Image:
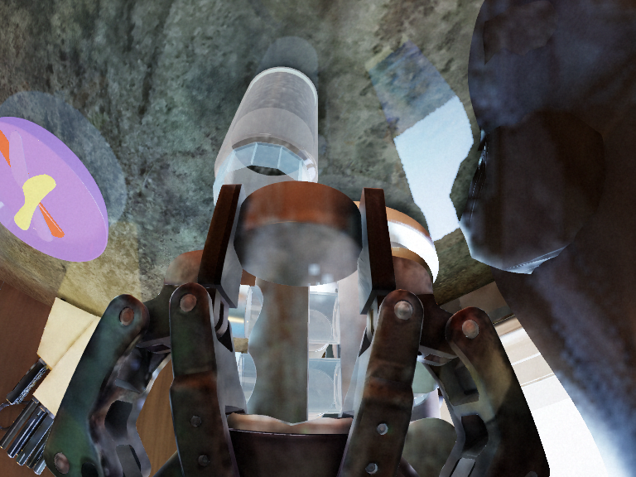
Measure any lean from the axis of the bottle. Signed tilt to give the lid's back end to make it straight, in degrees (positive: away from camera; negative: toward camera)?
-6°

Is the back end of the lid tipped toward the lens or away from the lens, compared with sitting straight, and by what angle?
Away from the lens, 6°

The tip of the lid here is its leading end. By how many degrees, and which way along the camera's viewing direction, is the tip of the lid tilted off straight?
6° toward the camera

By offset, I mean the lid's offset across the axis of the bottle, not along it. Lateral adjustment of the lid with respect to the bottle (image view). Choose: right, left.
Left

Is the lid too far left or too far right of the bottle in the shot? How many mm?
Right, 14.8 mm

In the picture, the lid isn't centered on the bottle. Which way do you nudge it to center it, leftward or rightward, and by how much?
Leftward, 14.8 mm
